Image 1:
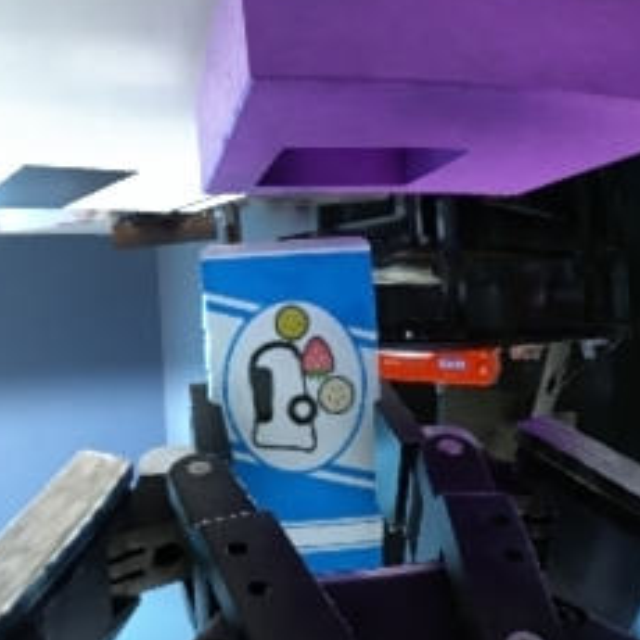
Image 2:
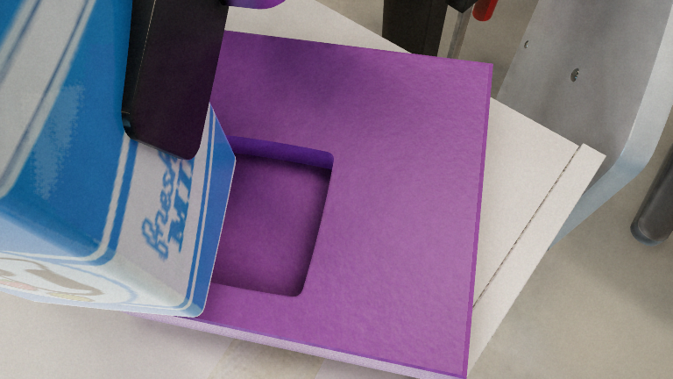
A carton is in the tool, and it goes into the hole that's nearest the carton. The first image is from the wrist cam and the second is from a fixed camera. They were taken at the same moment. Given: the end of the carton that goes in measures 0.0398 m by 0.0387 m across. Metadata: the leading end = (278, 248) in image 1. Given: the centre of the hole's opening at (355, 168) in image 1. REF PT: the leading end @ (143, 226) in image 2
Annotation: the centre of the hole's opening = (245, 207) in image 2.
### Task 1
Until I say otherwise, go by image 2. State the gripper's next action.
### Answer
Twist the carton 6° clockwise, as seen from its tail end. Move the carton 19.2 mm right and 11.3 mm up in the image. Then slide it straight in.
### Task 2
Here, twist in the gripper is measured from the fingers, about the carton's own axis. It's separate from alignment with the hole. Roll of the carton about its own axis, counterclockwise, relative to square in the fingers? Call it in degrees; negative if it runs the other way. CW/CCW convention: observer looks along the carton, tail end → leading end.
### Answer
5
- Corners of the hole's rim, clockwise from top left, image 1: (284, 146), (476, 149), (406, 186), (252, 187)
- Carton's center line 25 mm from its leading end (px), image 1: (286, 349)
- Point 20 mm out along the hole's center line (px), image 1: (361, 254)
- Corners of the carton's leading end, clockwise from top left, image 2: (90, 148), (238, 159), (204, 319), (34, 302)
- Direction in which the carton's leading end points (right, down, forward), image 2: [0.03, 0.42, 0.91]
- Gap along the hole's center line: 16.6 mm
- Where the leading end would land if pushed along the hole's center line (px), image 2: (169, 248)
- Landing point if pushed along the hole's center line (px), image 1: (274, 182)
